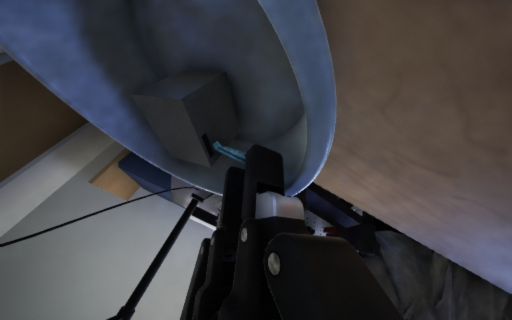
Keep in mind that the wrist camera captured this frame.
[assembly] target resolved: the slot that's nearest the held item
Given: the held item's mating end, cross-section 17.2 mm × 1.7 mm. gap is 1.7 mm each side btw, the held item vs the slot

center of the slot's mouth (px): [208, 146]
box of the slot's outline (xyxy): [201, 132, 214, 158]
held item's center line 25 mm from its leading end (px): [242, 157]
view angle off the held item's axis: 56 deg
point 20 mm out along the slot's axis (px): [232, 151]
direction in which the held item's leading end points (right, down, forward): [-0.88, -0.37, 0.30]
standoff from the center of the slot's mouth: 2.8 mm
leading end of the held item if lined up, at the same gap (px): [211, 146]
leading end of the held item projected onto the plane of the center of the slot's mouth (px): [210, 144]

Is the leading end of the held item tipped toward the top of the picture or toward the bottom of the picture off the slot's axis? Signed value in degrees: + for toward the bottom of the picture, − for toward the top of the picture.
-10

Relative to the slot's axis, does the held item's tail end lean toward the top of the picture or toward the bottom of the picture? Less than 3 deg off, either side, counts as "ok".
down

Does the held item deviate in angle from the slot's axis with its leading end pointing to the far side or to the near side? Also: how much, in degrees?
1 deg to the near side
